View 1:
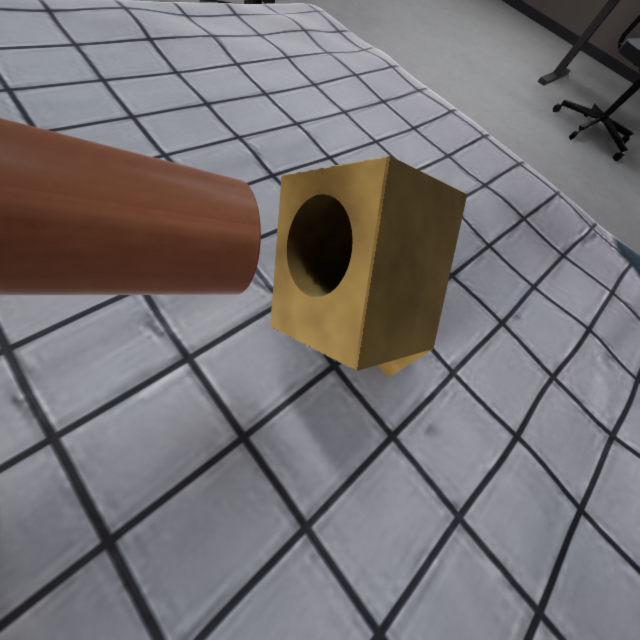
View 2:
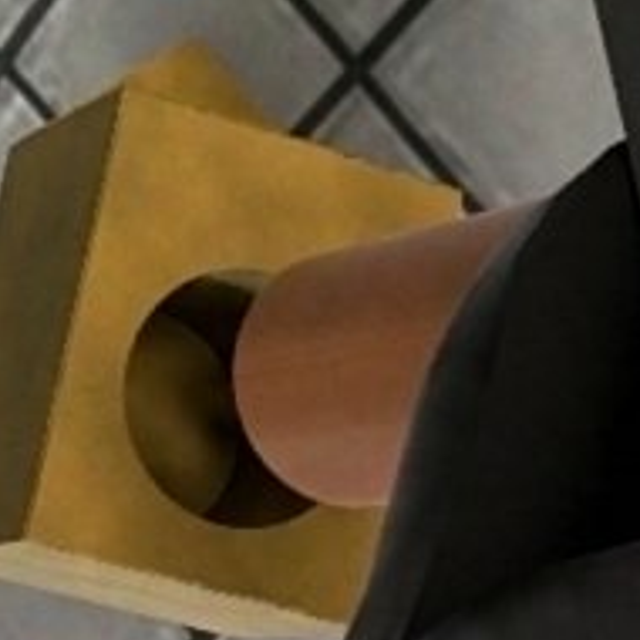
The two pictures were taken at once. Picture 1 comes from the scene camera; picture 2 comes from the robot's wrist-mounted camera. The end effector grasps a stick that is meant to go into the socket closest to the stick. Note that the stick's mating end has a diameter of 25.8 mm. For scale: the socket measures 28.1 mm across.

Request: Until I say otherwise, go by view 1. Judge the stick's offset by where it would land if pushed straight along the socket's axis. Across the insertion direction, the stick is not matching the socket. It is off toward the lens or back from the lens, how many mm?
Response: Back from the lens, 1.5 mm.
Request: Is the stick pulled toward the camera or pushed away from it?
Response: pushed
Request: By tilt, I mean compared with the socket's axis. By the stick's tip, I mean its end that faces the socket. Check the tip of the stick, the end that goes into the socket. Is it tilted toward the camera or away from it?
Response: Toward the camera
